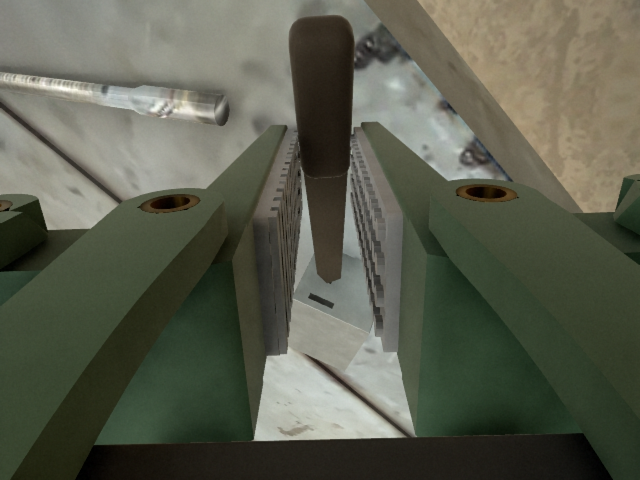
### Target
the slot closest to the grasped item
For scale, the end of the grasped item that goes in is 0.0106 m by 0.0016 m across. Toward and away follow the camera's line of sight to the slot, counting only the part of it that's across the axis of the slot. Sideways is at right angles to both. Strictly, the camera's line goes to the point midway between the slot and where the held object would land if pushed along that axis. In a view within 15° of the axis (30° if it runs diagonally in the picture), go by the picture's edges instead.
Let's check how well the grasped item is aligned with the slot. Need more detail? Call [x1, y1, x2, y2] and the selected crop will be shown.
[280, 210, 410, 340]
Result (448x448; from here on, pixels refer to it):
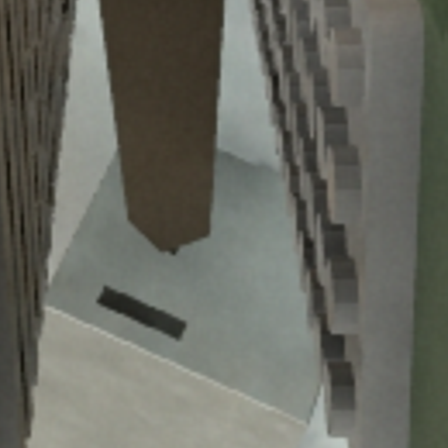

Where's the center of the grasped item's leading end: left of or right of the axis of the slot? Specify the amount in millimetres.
Left, 0.4 mm

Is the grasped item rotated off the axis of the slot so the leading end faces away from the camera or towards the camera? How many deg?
Away, 15°

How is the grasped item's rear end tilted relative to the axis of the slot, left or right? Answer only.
Left

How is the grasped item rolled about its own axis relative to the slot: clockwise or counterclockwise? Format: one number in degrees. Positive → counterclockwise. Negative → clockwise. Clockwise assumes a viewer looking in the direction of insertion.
25

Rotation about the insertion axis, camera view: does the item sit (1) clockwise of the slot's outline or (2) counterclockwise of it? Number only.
2

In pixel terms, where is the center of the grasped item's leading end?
(168, 247)

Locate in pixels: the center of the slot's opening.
(142, 312)

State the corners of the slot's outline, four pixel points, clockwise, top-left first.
(104, 284), (187, 322), (180, 341), (95, 303)

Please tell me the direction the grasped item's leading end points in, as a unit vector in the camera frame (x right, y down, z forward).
[0.03, 0.51, 0.86]

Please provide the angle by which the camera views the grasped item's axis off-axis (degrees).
26°

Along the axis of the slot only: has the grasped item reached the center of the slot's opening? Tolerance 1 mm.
No

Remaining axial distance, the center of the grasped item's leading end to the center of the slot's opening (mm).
16.2 mm

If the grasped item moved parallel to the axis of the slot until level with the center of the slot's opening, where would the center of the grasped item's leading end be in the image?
(137, 315)
